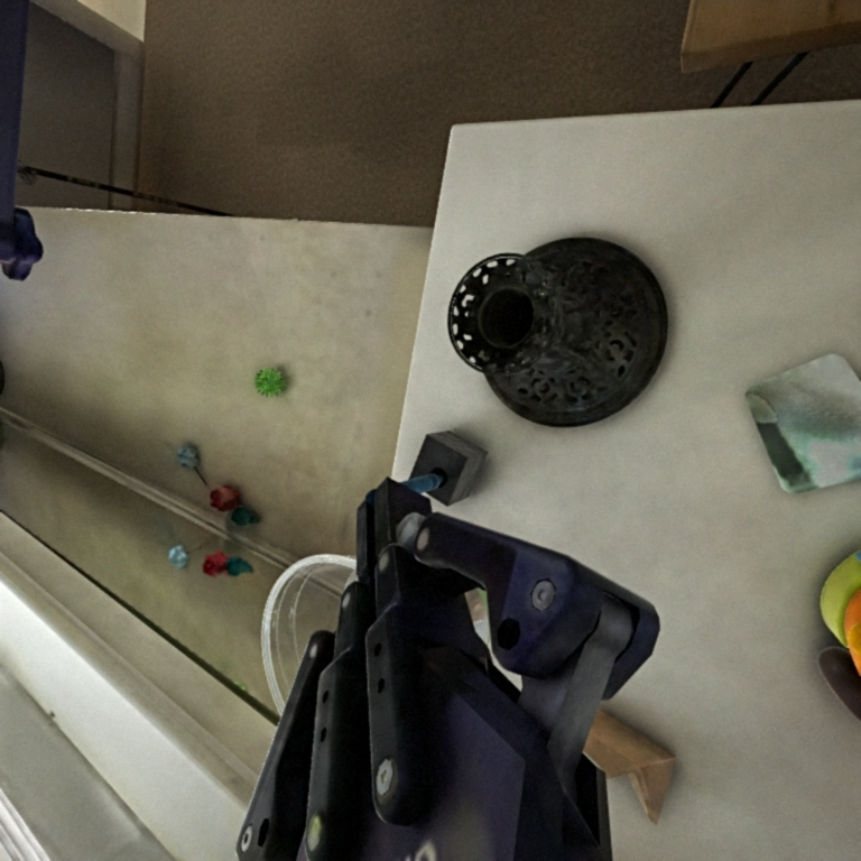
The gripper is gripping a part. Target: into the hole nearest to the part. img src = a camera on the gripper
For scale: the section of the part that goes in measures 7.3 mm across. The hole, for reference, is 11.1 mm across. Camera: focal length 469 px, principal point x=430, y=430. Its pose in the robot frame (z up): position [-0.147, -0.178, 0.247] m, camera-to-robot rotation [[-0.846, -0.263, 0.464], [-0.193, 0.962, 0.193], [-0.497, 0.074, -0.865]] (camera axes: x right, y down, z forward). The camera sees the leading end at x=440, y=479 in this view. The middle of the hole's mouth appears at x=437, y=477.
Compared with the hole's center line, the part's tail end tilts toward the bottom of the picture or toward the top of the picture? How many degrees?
0°

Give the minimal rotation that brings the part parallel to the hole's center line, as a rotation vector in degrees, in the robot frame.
[-7, 9, 0]

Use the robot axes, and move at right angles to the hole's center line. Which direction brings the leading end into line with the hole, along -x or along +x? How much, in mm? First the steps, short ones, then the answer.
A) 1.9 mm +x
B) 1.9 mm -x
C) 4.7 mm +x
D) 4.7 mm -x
Move toward the bottom of the picture ≈ -1.1 mm, along [-0.56, 0.83, 0.00]
Move to the far side ≈ 1.5 mm, along [0.83, 0.56, 0.00]
x: -1.1 × -0.56 + 1.5 × 0.83 = 1.9 mm
So: A

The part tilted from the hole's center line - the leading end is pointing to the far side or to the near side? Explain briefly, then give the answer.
Leading end at x=440, y=479
50 mm back along its center line: x=404, y=490
If it were straight, that would be at x=386, y=497
The difference has a component of 18.1 px to the near side
At about 1.85 px/mm, that's 18.1 / 1.85 = 9.8 mm
Its tail end leans asin(9.8 / 50) = 11° that way, so its leading end points to the far side
So: far side

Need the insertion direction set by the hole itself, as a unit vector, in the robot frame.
[0.00, 0.00, -1.00]
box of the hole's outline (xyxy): [428, 467, 446, 487]
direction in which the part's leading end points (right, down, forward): [0.33, 0.00, 0.94]
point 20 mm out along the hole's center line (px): x=418, y=484
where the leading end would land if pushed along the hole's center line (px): x=440, y=478
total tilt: 11°
